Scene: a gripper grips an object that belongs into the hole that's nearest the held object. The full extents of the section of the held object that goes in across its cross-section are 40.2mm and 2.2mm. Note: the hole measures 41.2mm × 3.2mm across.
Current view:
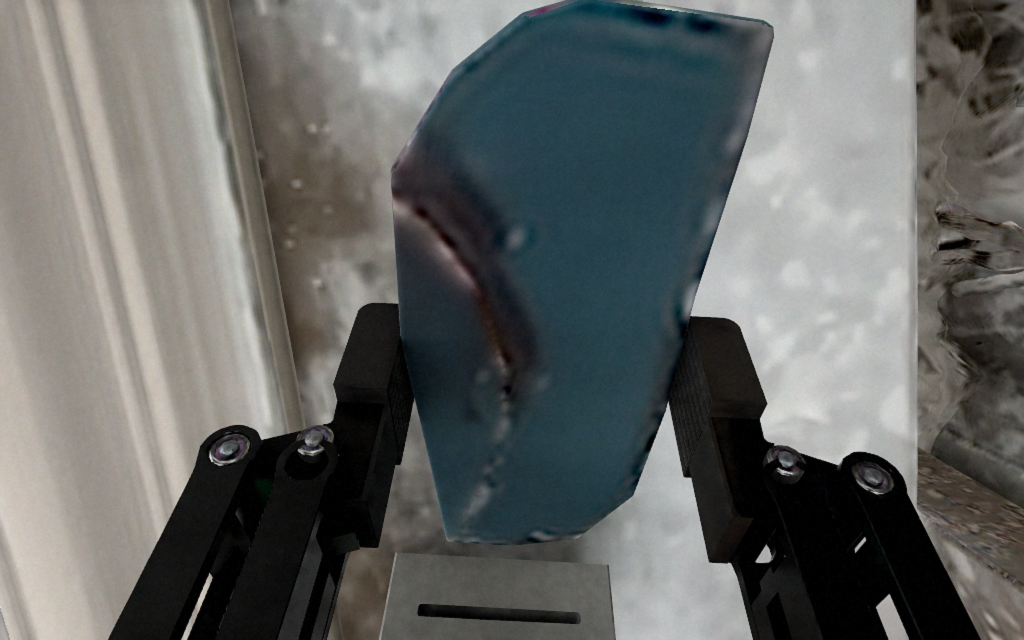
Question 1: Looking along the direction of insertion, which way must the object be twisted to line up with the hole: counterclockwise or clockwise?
clockwise
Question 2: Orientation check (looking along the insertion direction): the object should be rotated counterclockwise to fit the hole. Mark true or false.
False
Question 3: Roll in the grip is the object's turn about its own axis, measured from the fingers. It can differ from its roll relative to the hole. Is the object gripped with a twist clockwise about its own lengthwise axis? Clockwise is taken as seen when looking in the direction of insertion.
No
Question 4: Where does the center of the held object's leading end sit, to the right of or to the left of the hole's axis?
Right
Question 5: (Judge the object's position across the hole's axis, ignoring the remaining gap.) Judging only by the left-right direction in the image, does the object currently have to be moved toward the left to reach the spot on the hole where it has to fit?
Yes
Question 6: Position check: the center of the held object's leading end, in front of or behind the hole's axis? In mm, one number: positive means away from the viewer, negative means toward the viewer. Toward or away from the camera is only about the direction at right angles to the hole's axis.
4
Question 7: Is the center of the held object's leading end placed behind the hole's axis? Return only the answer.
Yes
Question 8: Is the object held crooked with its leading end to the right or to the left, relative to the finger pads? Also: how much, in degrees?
2 deg left
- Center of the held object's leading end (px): [529, 541]
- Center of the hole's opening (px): [499, 614]
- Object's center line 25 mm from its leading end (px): [539, 475]
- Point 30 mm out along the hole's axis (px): [505, 554]
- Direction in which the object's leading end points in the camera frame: [-0.06, 0.76, 0.65]
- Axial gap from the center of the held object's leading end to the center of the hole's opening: 30 mm
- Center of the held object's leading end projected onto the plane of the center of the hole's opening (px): [520, 601]
